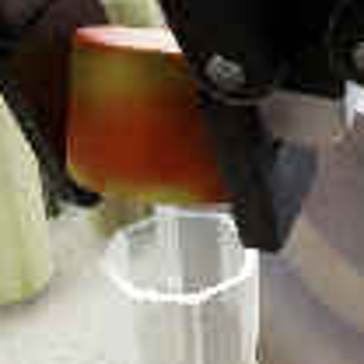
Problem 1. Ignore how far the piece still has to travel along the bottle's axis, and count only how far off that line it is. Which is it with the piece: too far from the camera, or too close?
Too far from the camera, 8 mm.
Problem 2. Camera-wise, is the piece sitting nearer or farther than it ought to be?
farther
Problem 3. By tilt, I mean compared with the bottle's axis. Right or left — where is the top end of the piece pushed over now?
It is pushed over to the right.
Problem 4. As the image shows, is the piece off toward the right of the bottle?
No
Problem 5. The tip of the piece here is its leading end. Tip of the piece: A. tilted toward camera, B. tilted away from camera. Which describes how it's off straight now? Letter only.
A
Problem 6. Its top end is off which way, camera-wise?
Away from the camera.
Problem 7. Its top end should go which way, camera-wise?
Toward the camera.
